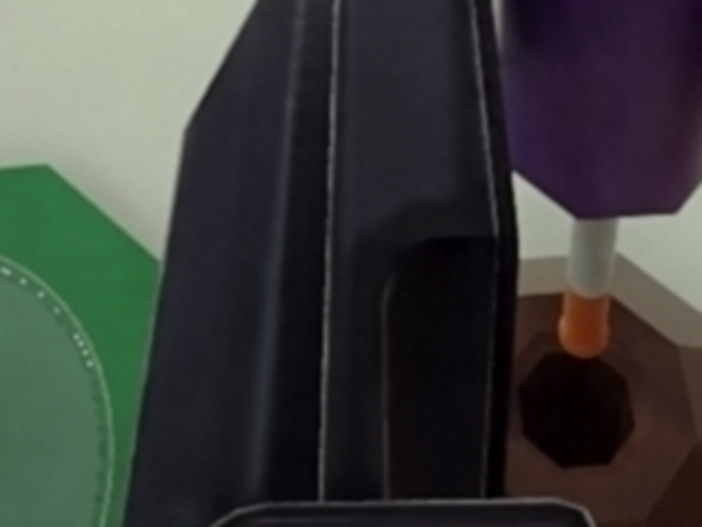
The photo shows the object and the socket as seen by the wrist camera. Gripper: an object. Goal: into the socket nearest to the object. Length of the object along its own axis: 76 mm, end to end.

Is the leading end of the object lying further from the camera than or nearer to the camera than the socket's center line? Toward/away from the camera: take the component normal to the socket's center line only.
further
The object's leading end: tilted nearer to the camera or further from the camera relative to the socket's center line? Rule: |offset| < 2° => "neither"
neither
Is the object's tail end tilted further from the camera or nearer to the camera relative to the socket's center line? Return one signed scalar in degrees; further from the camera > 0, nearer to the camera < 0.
-1
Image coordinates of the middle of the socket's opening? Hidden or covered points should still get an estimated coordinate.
[576, 399]
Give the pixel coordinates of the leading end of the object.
[581, 343]
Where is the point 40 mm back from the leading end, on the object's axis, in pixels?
[610, 84]
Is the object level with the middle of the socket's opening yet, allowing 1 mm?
no
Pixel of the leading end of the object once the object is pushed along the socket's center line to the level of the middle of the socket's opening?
[577, 380]
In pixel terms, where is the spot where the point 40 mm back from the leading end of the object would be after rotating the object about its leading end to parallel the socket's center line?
[611, 78]
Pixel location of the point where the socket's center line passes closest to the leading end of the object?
[580, 363]
